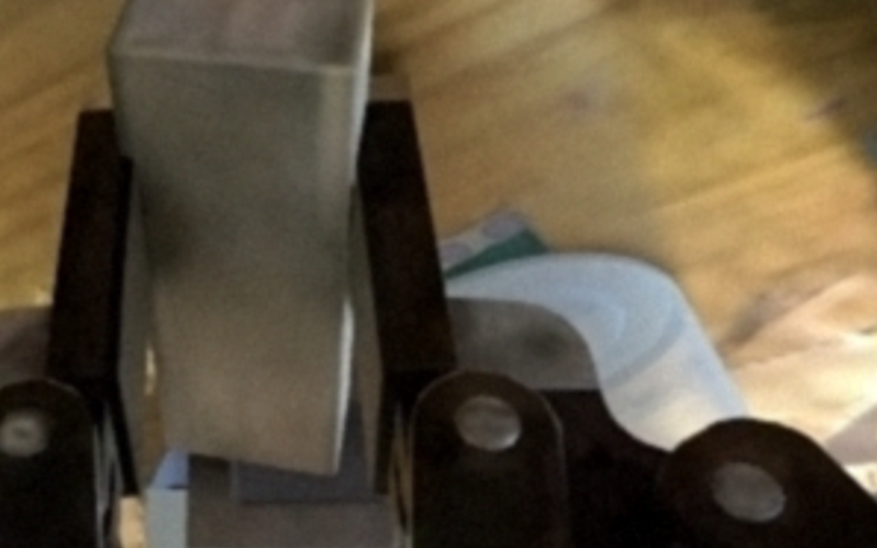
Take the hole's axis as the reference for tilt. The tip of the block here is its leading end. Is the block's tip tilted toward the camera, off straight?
Yes.
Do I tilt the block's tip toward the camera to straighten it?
No.
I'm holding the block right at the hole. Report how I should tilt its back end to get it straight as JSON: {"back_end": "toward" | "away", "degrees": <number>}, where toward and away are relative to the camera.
{"back_end": "toward", "degrees": 6}
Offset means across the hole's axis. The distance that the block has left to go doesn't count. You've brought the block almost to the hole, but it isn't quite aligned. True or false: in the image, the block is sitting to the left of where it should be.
True
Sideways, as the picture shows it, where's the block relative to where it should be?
Too far left
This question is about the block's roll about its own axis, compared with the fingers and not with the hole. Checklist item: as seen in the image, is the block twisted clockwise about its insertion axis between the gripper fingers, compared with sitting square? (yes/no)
Yes
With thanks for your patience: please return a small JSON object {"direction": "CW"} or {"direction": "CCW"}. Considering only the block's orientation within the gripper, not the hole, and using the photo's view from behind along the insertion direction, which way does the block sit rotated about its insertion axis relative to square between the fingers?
{"direction": "CW"}
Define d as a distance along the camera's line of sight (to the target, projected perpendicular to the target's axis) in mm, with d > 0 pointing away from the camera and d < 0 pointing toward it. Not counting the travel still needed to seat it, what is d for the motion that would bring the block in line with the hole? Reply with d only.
-3
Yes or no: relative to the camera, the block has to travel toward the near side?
Yes
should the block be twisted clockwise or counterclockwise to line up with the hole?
counterclockwise
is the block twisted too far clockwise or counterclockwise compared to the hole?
clockwise
